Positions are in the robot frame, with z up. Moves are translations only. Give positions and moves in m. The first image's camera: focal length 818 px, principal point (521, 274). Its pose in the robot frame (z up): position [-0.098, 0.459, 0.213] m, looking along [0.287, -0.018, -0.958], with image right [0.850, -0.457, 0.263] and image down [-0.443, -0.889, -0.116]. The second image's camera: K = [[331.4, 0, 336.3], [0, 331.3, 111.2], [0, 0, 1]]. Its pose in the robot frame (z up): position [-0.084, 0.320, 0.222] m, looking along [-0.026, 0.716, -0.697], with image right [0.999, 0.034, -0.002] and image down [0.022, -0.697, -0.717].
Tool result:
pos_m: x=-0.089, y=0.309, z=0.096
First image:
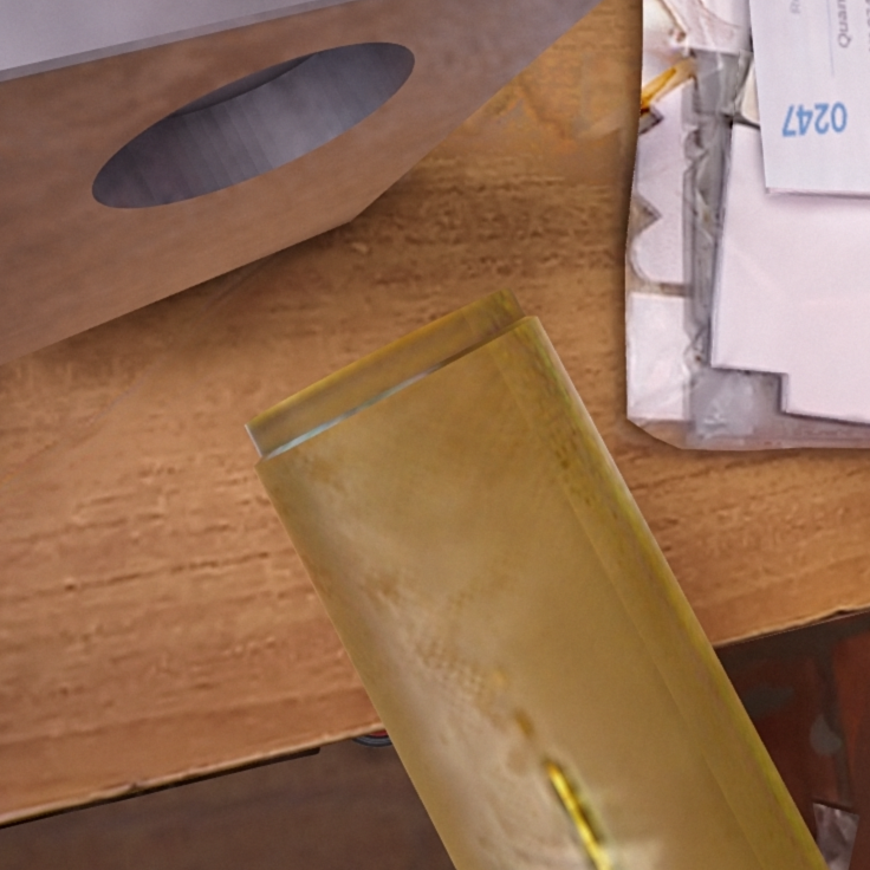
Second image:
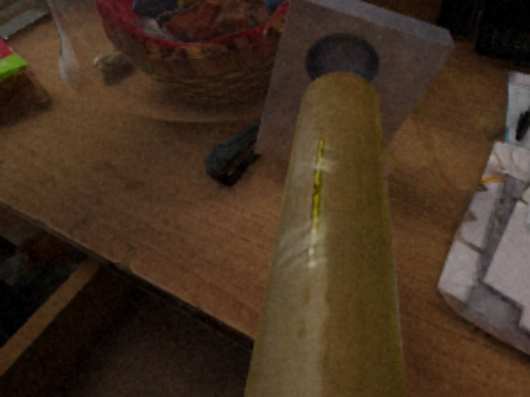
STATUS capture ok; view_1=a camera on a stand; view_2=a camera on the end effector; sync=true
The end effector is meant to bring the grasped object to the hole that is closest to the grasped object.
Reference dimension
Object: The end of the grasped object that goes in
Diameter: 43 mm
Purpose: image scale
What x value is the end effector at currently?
-0.089 m
